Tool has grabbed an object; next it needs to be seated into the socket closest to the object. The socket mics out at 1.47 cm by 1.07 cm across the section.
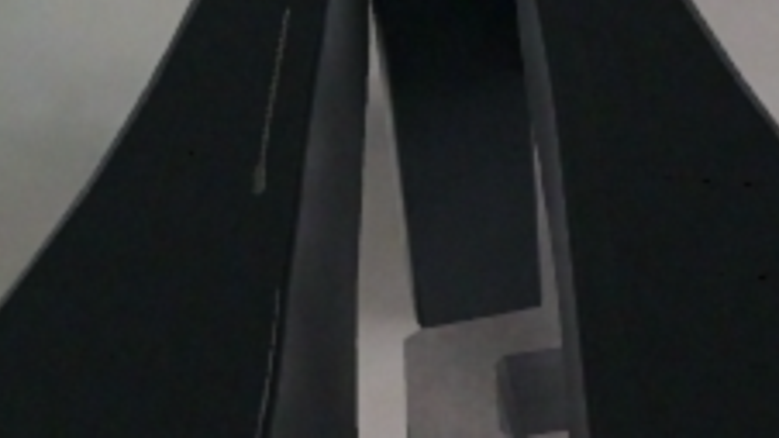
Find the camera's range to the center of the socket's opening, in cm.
16.6 cm
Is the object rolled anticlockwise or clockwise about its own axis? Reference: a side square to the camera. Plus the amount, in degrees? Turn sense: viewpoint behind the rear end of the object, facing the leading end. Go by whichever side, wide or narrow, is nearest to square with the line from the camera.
anticlockwise, 8°
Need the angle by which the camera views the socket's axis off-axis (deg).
38°
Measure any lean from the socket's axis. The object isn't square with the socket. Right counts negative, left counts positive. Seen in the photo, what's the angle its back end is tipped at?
-6°
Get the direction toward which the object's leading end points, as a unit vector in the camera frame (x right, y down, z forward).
[0.09, 0.81, 0.58]
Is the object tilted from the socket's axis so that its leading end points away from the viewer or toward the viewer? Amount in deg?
away, 1°
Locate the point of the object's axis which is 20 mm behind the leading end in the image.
(461,148)
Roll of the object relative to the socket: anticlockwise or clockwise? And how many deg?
anticlockwise, 8°
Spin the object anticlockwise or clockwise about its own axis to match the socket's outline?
clockwise
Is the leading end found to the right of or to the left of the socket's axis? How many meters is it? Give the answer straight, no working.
left, 0.0069 m
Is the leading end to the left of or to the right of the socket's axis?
left
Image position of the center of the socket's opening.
(565,387)
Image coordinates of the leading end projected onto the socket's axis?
(548,308)
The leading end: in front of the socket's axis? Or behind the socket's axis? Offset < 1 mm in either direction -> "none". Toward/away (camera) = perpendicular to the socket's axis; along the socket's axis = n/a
behind
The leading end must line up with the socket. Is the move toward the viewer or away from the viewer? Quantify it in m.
toward, 0.0046 m
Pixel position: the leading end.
(474,290)
